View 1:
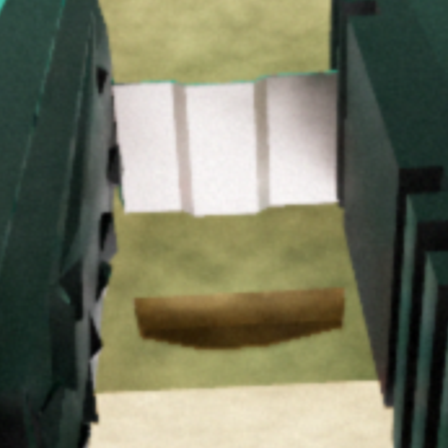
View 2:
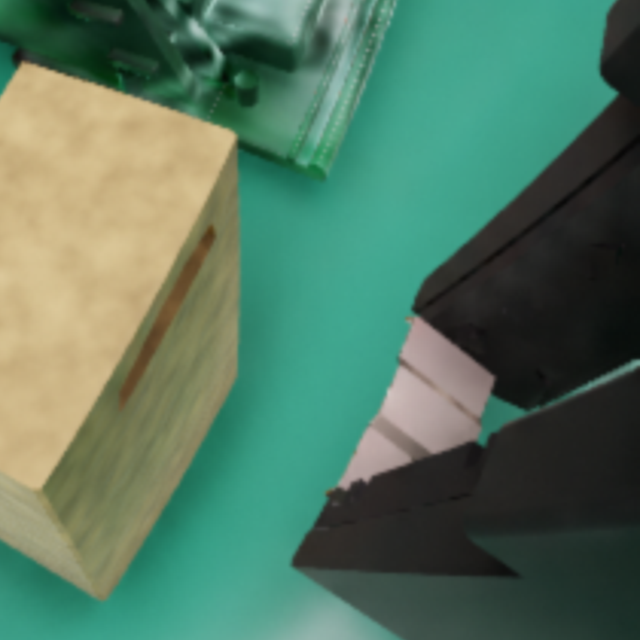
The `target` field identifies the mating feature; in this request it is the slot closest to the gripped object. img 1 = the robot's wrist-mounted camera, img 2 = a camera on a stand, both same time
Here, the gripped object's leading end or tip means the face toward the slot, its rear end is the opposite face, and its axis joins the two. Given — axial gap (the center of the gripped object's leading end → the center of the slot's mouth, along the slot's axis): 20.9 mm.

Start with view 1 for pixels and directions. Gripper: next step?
Swing the gripped object's rear end 25° toward the camera, pivoting on its leading end. Move the gripped object 1.7 mm away from the camera. Then push it straight in.
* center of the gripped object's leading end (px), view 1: [235, 203]
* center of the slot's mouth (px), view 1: [240, 319]
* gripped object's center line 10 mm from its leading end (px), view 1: [229, 78]
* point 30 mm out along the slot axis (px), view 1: [229, 105]
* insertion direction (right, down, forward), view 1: [0.08, 0.65, 0.75]
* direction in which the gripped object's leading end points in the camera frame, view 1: [0.07, 0.91, 0.41]
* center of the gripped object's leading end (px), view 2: [376, 399]
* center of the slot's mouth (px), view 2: [169, 310]
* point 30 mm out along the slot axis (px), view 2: [465, 450]
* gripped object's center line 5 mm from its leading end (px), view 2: [418, 430]
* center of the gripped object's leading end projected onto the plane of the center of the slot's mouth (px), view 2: [168, 303]
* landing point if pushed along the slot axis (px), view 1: [242, 336]
